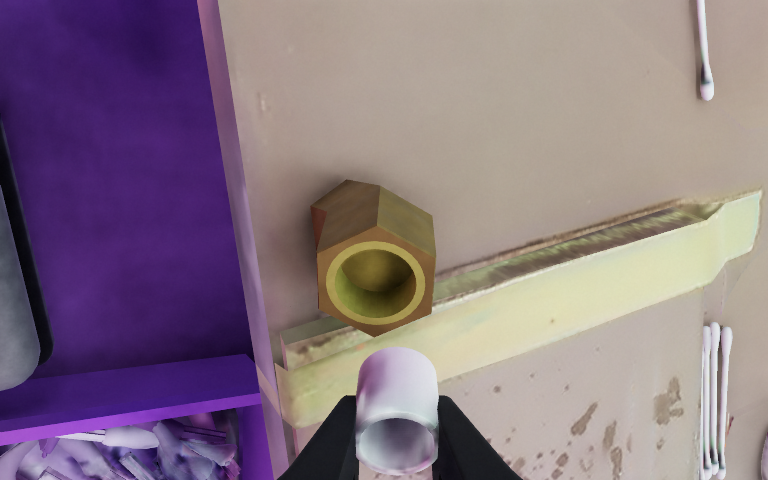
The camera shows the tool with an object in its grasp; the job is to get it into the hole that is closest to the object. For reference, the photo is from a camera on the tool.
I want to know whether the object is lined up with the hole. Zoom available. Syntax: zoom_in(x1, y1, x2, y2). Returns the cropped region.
zoom_in(240, 170, 550, 480)
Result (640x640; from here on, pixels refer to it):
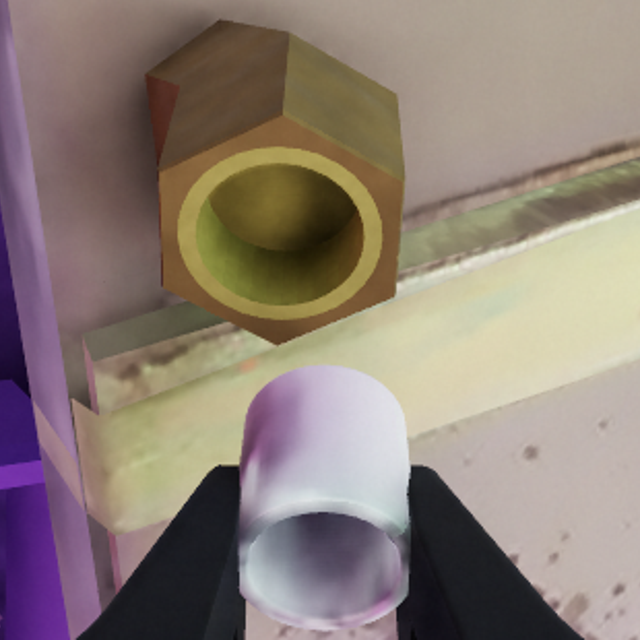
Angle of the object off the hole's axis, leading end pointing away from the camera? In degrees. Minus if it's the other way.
-1
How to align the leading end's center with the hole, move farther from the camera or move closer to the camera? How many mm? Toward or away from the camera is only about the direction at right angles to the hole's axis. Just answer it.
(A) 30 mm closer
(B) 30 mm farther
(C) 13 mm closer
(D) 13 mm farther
C
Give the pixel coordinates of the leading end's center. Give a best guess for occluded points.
[324, 425]
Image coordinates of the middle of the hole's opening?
[279, 237]
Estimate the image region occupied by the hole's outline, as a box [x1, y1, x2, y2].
[196, 163, 364, 305]
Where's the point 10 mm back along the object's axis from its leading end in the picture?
[324, 501]
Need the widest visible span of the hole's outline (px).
169
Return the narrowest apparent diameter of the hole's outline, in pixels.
141
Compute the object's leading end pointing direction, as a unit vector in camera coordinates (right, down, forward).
[0.03, -0.49, 0.87]
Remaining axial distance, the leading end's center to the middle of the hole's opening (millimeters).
14 mm
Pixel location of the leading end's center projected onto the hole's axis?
[273, 316]
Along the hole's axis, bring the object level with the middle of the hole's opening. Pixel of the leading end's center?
[326, 339]
